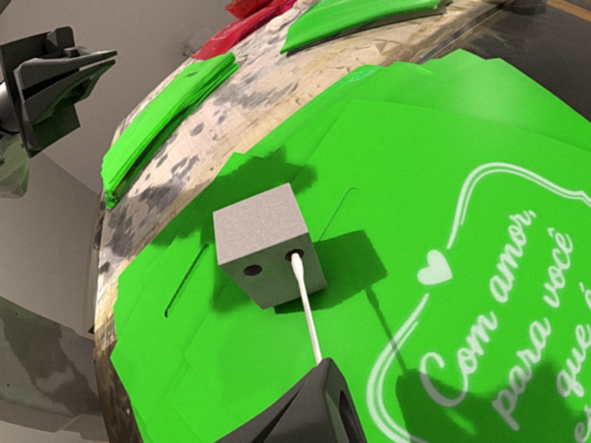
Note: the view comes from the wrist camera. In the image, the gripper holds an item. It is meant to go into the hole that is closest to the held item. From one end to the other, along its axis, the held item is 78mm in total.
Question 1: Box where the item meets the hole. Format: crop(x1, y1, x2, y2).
crop(270, 230, 370, 330)
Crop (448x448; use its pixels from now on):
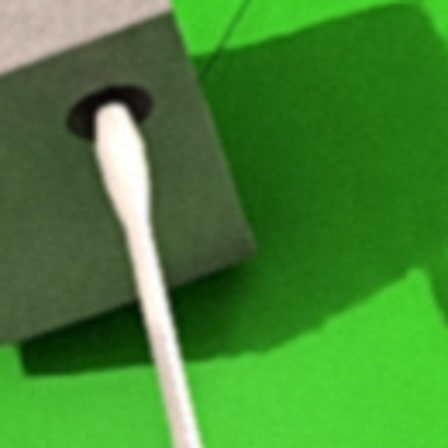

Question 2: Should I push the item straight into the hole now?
Not yet. Swing the item's rear end 5° to the right and 5° further from the camera, pivoting on its leading end. Shift the item 3.9 mm further from the camera. Then slide it straight in.
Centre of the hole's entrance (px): (109,113)
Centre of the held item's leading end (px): (110,106)
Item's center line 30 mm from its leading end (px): (164,347)
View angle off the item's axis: 52°
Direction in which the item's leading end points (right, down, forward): [-0.17, -0.69, 0.71]
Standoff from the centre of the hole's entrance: 1.7 mm
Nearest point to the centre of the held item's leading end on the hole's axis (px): (113,125)
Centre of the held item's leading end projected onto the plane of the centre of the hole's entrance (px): (106,94)
